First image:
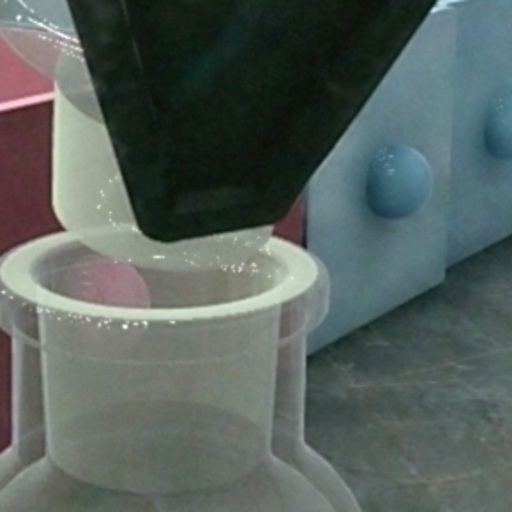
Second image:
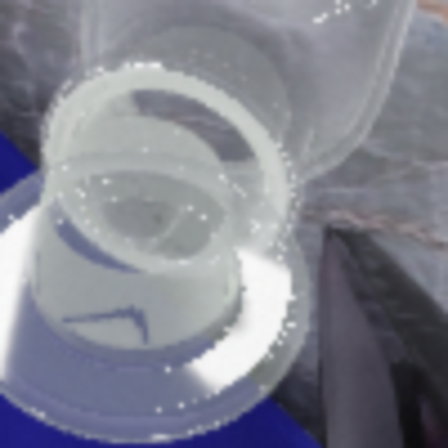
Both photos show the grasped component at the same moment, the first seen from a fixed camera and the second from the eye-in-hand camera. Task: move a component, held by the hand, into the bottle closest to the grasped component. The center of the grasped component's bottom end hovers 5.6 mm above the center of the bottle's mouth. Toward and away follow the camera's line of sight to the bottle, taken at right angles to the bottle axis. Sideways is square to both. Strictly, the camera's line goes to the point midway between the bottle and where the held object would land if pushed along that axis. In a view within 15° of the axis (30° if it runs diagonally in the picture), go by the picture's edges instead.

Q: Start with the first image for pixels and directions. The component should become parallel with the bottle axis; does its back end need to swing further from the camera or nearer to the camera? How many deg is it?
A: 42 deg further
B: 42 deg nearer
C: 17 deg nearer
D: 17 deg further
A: D
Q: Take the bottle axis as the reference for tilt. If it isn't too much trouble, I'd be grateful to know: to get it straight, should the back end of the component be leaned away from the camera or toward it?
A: Away
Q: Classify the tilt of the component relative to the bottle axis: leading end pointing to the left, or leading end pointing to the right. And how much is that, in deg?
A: 7 deg left
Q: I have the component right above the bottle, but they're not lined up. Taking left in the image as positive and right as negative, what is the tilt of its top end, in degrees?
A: -7°
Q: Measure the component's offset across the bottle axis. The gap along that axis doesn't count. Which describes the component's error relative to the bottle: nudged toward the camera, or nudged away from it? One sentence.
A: It's nudged away from the camera.
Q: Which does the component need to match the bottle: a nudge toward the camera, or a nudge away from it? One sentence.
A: It needs a nudge toward the camera.
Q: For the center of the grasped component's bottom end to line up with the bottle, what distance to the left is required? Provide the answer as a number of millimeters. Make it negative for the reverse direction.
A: 0
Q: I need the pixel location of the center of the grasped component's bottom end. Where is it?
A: (163, 207)
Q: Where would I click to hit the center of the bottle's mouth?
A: (159, 267)
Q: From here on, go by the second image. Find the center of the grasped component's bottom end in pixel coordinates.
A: (136, 197)
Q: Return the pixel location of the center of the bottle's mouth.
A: (165, 177)
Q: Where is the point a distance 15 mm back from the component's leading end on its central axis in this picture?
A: (134, 268)
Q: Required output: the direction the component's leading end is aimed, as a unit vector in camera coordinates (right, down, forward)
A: [-0.01, -0.46, 0.89]
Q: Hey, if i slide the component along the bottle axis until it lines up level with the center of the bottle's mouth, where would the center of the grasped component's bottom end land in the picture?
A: (151, 171)
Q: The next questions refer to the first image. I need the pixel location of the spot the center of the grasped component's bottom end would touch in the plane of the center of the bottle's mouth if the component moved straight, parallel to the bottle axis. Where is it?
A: (163, 261)
